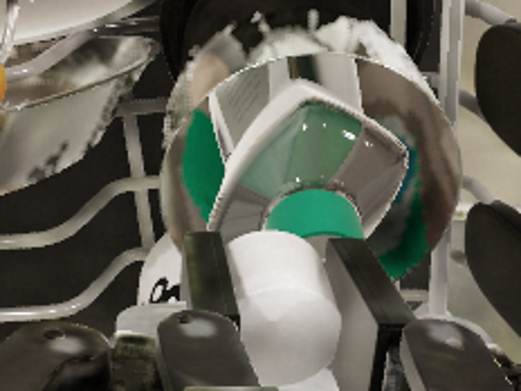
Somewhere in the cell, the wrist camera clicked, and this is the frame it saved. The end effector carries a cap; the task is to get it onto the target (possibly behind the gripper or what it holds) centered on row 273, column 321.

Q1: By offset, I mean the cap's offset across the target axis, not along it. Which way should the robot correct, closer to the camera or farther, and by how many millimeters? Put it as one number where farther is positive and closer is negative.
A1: +3 mm

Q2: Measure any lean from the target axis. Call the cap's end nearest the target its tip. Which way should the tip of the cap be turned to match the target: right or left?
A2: Right

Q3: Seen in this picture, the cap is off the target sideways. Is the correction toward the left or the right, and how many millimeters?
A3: Toward the right, 11 mm
